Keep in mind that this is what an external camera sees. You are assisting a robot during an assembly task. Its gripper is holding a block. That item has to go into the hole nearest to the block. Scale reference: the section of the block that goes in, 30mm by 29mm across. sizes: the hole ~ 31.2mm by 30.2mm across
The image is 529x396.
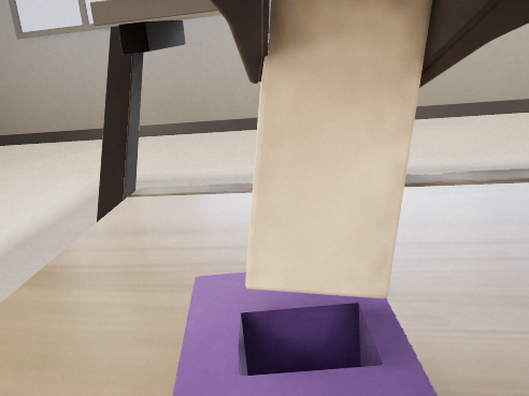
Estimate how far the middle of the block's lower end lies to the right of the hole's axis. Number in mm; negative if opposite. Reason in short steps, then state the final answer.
Bottom at (310, 277), hole at (303, 336)
Gap along the axis ≈ 15.1 mm
Pushed straight in, it lands at (313, 335)
Its miss has a component of 9.9 px to the right
Scale that way ≈ 4.26 px/mm
Offset = 9.9 / 4.26 = 2.3 mm
Answer: 2.3
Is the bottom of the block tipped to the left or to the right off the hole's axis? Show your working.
Bottom at (310, 277)
50 mm back along its center line: (340, 45)
If it were straight, that would be at (295, 45)
The difference has a component of 46.1 px to the right
At about 5.05 px/mm, that's 46.1 / 5.05 = 9.1 mm
Its rear end leans asin(9.1 / 50) = 10° that way, so its bottom points to the left
Answer: Left
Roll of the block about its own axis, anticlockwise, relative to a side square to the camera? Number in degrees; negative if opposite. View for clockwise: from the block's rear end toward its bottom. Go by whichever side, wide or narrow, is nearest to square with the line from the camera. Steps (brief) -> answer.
Across its bottom, its midline runs from (246, 271) to (374, 283)
Square to the camera, that would run from (246, 268) to (375, 286)
So it's rolled about 7° anticlockwise
Answer: 7
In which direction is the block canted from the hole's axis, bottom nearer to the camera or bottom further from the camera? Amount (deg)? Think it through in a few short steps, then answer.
If it were straight, the block would be seen about 66° from end-on
It's seen about 74° from end-on
Its rear end leans 74 - 66 = 8° further from the camera, so its bottom points nearer to the camera
Answer: 8 degrees nearer
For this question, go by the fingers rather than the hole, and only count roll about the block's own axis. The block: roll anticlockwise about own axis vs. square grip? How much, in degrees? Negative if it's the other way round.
-2
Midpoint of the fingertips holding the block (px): (326, 59)
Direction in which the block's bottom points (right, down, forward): [-0.09, 0.96, 0.26]
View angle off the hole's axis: 61 degrees
